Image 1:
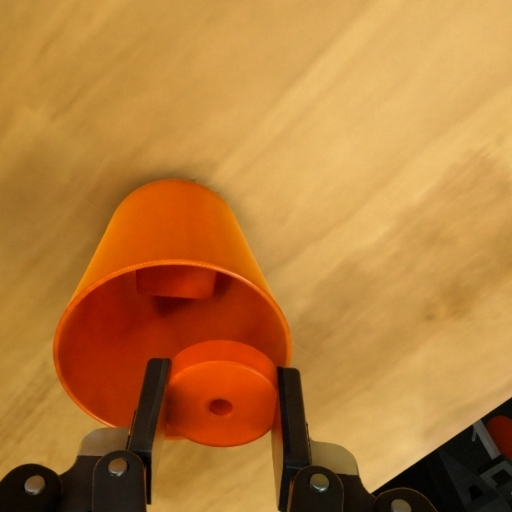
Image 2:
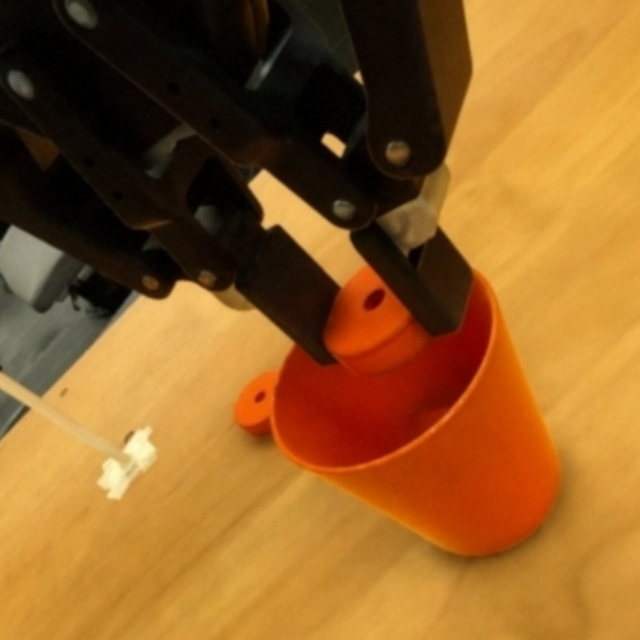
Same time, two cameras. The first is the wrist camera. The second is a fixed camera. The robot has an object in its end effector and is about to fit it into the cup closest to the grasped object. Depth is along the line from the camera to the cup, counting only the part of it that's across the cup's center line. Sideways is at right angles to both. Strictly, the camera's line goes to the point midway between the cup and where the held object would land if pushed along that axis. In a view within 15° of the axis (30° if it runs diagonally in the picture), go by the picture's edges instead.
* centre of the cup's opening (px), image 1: [174, 359]
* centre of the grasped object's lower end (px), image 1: [221, 383]
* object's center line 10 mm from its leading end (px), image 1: [221, 407]
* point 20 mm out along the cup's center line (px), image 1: [174, 405]
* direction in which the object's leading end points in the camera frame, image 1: [0.03, -0.53, 0.85]
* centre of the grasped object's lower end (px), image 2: [396, 322]
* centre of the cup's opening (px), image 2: [373, 357]
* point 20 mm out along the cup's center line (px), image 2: [336, 315]
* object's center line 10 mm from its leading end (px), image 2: [374, 300]
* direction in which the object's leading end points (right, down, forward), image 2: [0.64, 0.51, 0.58]
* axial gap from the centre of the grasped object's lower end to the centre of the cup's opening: 11.8 mm
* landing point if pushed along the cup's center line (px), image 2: [416, 348]
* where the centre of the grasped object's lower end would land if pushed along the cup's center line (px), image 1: [219, 357]
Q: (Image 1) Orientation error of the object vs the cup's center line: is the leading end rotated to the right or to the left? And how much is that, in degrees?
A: right, 6°
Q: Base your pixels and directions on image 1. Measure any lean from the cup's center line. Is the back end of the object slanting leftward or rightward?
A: It slants leftward.
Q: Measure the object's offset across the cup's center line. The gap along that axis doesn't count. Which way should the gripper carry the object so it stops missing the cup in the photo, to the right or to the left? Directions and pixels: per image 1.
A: It should carry it to the left.
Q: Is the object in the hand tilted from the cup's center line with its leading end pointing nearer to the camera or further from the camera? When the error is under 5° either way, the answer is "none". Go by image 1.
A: none
